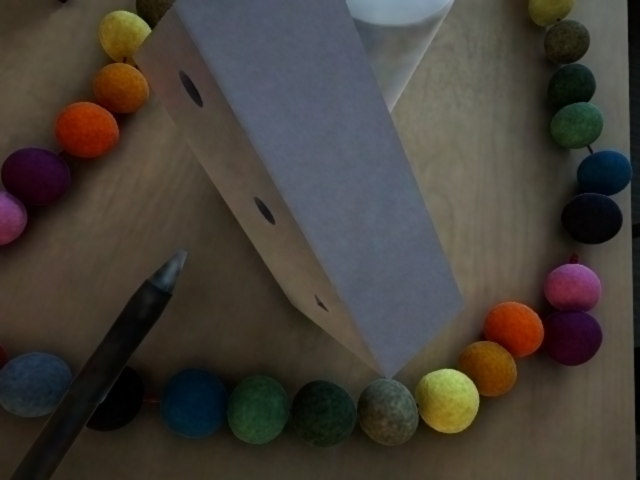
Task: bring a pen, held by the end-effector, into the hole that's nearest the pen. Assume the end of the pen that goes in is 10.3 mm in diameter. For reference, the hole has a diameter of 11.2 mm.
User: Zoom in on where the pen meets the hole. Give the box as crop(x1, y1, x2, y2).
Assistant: crop(30, 100, 320, 390)
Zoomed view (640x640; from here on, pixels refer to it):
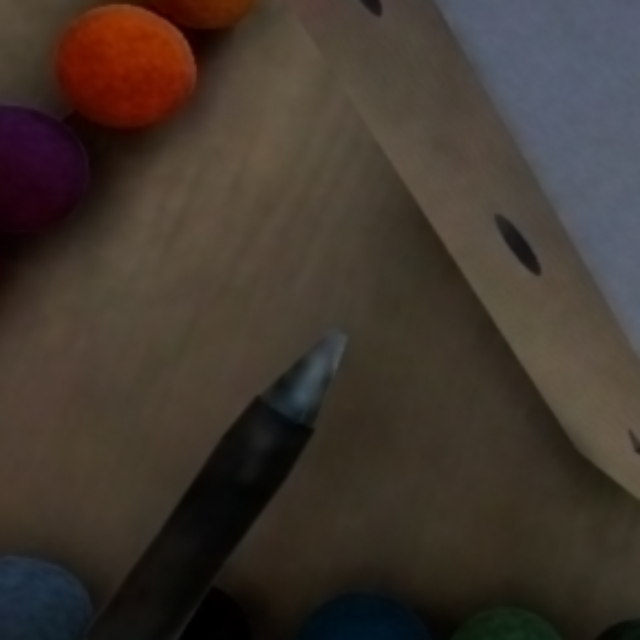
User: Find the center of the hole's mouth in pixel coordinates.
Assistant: (517, 244)
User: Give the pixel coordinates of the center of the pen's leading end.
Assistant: (340, 332)
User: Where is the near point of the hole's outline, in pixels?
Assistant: (525, 240)
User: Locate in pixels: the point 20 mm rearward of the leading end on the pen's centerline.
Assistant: (257, 456)
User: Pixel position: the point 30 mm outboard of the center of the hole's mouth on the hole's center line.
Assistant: (345, 367)
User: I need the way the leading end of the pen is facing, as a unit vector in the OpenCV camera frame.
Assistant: [0.53, -0.84, 0.13]
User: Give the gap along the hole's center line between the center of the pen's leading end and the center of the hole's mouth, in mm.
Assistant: 27.6 mm
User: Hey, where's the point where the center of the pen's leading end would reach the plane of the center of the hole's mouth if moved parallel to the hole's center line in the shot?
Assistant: (499, 221)
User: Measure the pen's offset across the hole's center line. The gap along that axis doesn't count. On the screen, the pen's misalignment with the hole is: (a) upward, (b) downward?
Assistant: (a) upward
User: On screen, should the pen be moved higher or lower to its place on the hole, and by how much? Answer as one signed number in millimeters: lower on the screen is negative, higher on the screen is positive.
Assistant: -4.3 mm
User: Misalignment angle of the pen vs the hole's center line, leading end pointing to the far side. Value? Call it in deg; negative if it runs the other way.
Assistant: -6
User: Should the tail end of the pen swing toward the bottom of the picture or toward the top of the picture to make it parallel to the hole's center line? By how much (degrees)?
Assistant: Up, 21°
